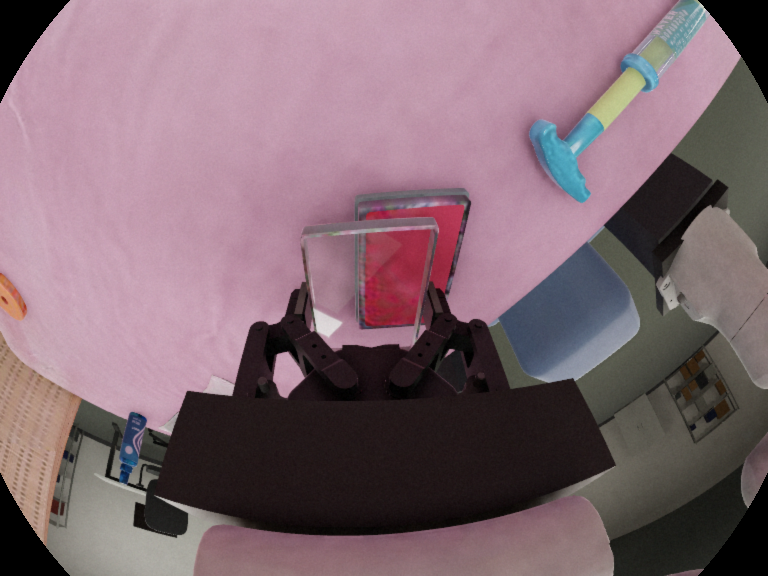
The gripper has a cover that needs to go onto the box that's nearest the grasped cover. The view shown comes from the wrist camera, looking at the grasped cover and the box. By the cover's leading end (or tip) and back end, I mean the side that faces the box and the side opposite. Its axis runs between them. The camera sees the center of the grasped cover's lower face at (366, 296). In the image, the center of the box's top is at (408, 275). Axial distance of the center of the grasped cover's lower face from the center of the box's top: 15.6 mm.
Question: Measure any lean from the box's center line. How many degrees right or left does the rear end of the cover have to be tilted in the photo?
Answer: 3.3° right.

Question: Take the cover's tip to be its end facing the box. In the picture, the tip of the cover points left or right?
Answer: right

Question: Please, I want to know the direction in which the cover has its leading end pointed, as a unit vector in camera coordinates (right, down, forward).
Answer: [-0.07, -0.68, 0.73]

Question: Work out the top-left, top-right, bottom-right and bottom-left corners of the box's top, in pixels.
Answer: (356, 202), (472, 202), (441, 324), (358, 330)

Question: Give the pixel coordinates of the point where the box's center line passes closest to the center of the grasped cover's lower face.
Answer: (412, 289)

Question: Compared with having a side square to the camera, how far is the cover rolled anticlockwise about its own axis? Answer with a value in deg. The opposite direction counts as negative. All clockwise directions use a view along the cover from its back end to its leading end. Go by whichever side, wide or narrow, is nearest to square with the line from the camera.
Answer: -1.9

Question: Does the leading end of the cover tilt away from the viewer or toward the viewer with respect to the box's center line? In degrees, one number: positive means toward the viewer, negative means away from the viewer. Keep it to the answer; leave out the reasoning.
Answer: -0.8

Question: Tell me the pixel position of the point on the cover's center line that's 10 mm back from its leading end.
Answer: (367, 306)

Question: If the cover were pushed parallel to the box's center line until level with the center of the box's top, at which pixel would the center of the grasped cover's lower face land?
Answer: (365, 281)

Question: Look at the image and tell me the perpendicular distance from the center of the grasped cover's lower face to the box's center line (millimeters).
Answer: 32.6
